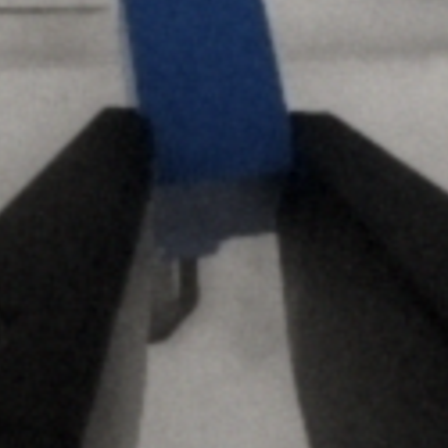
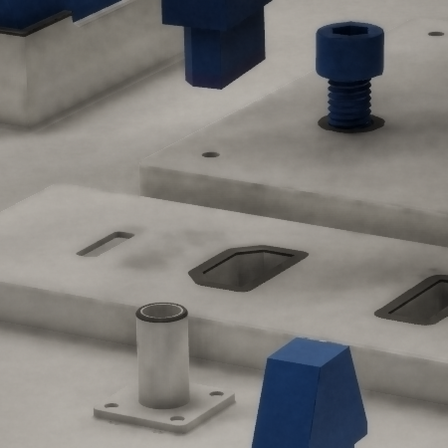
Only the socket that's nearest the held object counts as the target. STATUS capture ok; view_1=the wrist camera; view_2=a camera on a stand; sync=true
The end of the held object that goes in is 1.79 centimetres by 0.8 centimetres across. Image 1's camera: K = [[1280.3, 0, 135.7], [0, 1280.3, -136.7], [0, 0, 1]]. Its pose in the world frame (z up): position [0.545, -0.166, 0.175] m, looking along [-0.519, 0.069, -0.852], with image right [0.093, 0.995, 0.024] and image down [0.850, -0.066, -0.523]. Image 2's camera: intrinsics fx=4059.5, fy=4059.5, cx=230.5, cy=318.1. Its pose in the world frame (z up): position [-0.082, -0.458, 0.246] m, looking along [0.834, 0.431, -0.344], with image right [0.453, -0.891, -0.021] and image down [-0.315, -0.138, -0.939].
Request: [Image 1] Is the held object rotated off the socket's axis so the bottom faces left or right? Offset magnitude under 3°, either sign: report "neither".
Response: neither
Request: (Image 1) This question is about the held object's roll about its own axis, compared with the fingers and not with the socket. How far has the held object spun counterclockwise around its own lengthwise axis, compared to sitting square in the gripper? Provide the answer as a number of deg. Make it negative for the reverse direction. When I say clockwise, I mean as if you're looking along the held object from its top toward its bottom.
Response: 8
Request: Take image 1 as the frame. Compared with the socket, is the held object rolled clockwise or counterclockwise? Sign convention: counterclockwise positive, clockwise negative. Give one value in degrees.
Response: 4
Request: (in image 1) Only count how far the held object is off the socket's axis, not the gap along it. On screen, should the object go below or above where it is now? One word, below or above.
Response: above
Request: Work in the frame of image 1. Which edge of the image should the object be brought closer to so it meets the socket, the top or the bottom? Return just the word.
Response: top
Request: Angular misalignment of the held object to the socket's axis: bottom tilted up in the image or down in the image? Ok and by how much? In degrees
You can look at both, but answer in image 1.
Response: down, 1°
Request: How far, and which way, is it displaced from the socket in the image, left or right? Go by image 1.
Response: 4 mm right
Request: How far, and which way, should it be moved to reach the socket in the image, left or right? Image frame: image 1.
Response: 4 mm left
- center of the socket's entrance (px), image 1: (138, 246)
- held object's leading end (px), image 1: (188, 169)
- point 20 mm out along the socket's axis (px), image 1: (143, 197)
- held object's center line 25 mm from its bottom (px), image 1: (202, 67)
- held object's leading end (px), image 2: (222, 72)
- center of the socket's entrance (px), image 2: (243, 266)
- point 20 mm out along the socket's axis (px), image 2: (241, 155)
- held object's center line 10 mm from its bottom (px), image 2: (221, 16)
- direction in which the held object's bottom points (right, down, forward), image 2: [0.02, 0.93, 0.37]
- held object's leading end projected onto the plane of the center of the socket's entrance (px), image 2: (226, 260)
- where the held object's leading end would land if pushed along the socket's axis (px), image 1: (172, 256)
